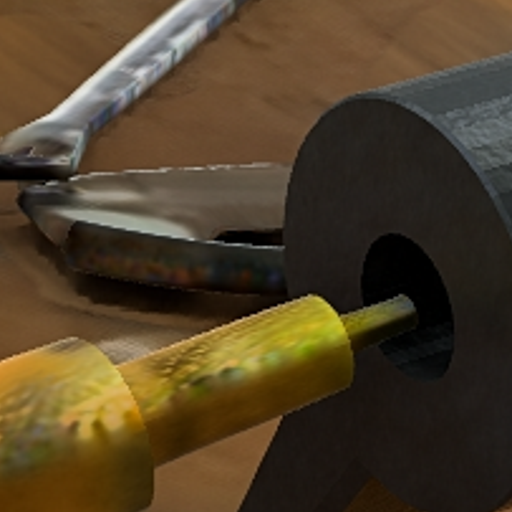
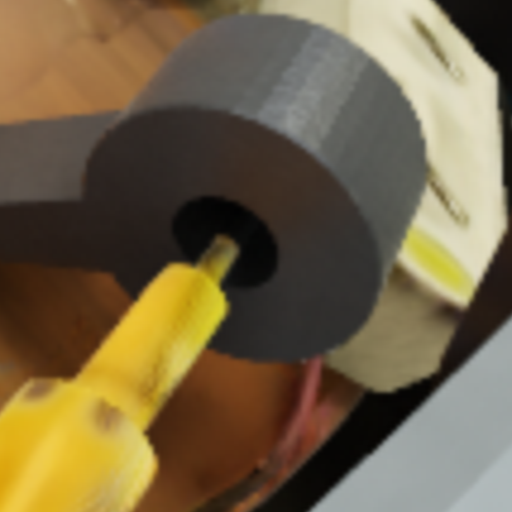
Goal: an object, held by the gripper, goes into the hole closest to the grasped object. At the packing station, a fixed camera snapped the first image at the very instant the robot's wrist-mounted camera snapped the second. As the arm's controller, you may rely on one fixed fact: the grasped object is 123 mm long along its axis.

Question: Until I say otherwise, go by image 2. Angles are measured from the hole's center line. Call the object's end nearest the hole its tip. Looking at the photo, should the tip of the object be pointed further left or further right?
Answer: It should be pointed further left.

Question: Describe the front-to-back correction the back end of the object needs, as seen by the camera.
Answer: Leaning toward the camera

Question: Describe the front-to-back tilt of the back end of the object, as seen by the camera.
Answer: Leaning away from the camera

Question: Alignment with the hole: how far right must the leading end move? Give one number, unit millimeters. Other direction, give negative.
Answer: -0.5
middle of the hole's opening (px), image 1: [407, 309]
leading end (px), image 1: [407, 312]
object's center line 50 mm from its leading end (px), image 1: [23, 458]
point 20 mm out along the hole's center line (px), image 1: [260, 354]
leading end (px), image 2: [226, 247]
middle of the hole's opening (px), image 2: [224, 243]
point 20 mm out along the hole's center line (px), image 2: [170, 329]
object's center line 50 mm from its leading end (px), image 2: [49, 490]
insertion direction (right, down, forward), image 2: [0.48, -0.62, 0.61]
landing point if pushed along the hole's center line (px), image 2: [227, 246]
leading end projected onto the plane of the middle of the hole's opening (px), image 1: [410, 311]
